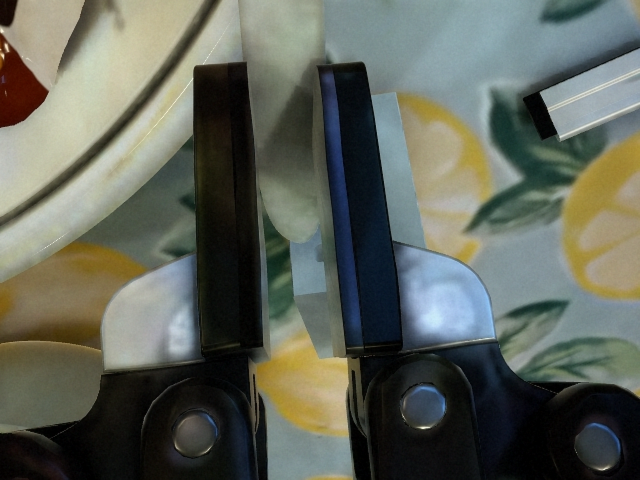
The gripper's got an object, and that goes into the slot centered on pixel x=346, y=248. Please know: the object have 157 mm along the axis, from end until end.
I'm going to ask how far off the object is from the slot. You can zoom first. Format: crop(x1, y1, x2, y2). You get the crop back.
crop(180, 90, 420, 330)
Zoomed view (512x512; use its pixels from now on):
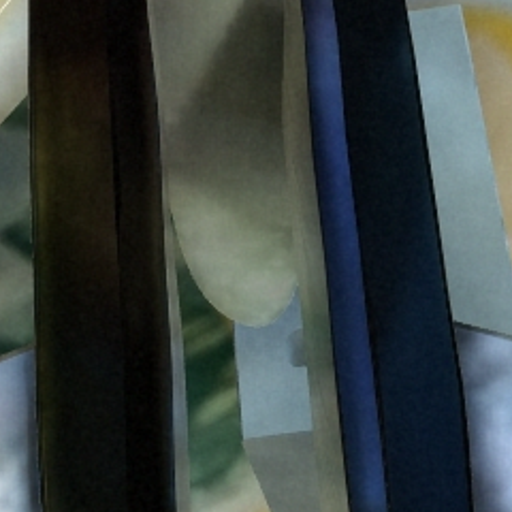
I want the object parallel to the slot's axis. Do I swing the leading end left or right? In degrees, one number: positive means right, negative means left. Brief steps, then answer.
Leading end at (254, 321)
30 mm back along its center line: (238, 154)
If it were straight, that would be at (203, 158)
The difference has a component of 35.3 px right
At about 12.38 px/mm, that's 35.3 / 12.38 = 2.9 mm
Its rear end leans asin(2.9 / 30) = 6° that way, so its leading end points left
Answer: 6
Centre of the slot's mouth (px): (355, 338)
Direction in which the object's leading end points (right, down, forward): [0.01, 0.45, 0.89]
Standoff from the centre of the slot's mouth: 6.5 mm
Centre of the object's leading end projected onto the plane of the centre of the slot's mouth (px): (263, 348)
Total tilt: 5 deg
